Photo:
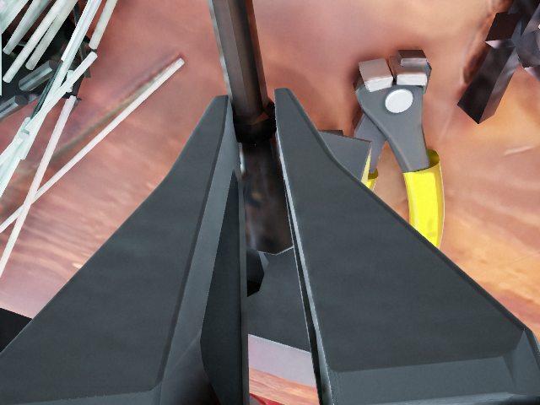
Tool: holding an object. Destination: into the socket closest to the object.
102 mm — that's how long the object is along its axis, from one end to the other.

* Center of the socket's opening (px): [228, 266]
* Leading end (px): [274, 235]
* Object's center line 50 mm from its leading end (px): [242, 67]
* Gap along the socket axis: 7.2 mm
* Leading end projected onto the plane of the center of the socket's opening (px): [276, 246]
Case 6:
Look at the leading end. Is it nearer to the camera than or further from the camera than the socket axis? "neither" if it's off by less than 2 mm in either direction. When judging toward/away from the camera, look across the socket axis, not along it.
neither
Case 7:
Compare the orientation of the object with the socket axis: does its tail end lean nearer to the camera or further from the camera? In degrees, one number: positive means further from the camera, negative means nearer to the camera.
18
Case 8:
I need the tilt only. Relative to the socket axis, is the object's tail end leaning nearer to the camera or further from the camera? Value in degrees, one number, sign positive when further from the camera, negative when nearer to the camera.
18
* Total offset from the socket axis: 13.6 mm
